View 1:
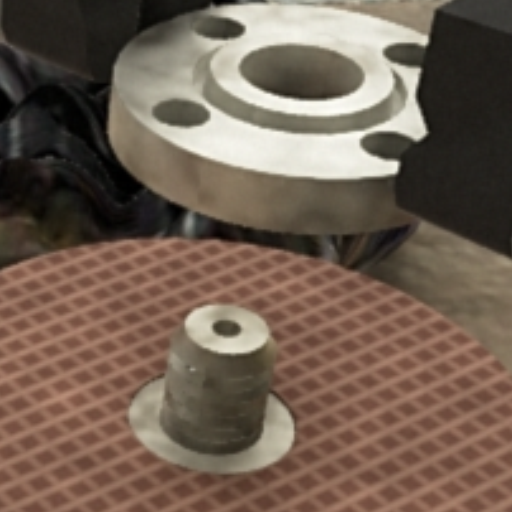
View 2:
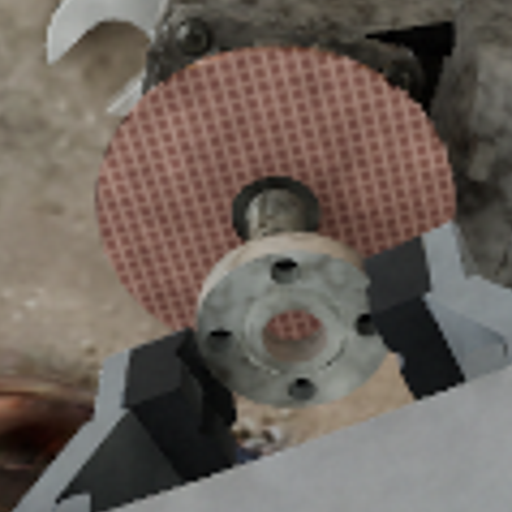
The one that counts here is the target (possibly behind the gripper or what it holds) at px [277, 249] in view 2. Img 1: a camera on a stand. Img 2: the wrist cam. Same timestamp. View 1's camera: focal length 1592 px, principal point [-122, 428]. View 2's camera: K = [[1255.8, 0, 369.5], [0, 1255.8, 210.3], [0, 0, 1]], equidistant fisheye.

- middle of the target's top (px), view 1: [226, 328]
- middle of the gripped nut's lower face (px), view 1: [289, 137]
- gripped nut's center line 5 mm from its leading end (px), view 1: [299, 82]
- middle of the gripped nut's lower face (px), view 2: [293, 313]
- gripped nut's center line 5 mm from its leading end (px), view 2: [294, 333]
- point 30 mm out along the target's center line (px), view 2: [282, 359]
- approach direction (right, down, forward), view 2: [-0.08, -0.52, 0.85]
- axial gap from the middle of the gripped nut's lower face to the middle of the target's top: 20.7 mm
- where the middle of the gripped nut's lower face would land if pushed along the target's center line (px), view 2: [289, 240]
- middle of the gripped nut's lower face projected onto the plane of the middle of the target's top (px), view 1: [253, 337]
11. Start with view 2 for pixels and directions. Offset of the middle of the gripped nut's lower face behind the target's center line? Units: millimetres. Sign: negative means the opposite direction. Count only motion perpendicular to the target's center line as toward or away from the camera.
-1.6
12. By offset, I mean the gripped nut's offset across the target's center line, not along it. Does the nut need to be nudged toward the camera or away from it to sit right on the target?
Away from it
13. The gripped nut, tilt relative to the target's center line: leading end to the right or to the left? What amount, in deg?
0°
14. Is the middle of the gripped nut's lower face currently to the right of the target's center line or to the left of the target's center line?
right
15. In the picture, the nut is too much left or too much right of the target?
Too much right
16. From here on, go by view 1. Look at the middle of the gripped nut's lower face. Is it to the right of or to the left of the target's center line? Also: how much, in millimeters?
2.5 mm right
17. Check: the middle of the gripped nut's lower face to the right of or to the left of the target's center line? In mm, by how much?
2.5 mm right
